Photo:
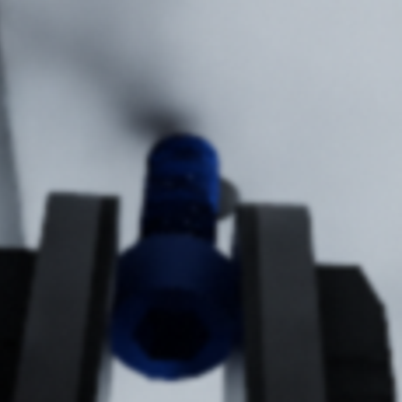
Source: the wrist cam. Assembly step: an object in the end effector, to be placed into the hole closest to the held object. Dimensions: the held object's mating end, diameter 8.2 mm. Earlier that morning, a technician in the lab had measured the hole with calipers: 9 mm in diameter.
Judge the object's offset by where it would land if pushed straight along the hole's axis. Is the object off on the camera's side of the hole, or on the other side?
the camera's side
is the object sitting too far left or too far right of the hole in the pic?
too far left
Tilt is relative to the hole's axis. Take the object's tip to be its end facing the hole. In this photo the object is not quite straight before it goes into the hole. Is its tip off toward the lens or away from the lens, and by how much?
Away from the lens, 11°
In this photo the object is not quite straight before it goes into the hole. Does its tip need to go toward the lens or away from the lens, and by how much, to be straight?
Toward the lens, 11°
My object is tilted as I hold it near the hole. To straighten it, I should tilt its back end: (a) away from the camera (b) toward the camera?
a
